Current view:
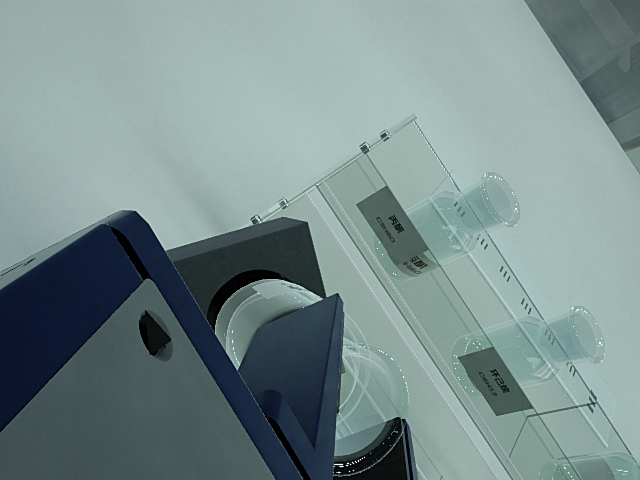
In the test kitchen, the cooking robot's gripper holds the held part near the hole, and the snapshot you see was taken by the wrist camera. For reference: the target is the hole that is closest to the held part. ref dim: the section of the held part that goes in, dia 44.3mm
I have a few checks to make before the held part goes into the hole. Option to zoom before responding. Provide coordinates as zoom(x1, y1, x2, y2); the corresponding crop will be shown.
zoom(180, 230, 430, 480)
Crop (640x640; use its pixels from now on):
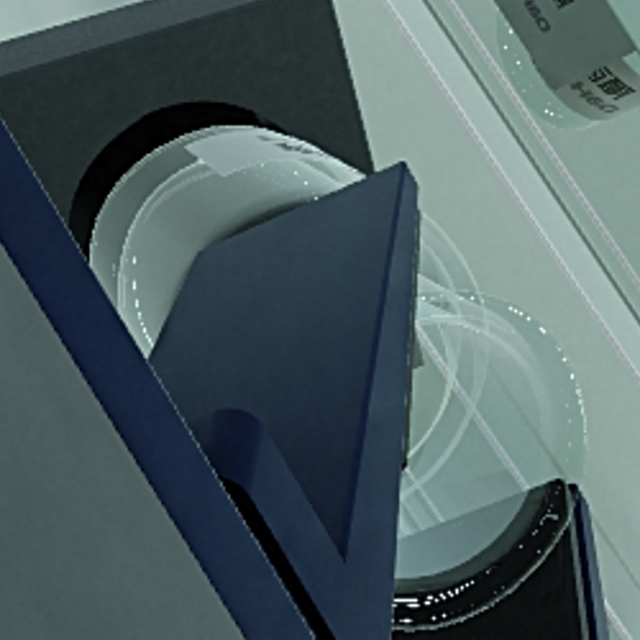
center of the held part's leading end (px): x=225, y=258
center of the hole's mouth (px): x=199, y=231
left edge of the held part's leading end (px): x=85, y=270
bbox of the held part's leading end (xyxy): [88, 124, 355, 393]
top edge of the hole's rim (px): x=197, y=101
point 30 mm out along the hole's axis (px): x=240, y=273
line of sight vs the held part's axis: 20°
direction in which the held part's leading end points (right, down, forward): [-0.32, -0.09, 0.94]
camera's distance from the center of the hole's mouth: 27.8 cm
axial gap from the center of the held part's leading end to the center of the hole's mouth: 3.42 cm
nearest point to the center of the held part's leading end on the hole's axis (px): x=247, y=279
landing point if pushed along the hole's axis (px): x=179, y=213
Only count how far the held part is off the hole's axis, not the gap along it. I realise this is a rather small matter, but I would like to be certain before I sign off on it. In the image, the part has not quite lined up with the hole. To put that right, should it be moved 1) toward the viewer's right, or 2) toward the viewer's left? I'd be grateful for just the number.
1
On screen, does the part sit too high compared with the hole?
Yes
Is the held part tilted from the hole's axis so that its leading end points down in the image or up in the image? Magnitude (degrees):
0°
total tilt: 0°
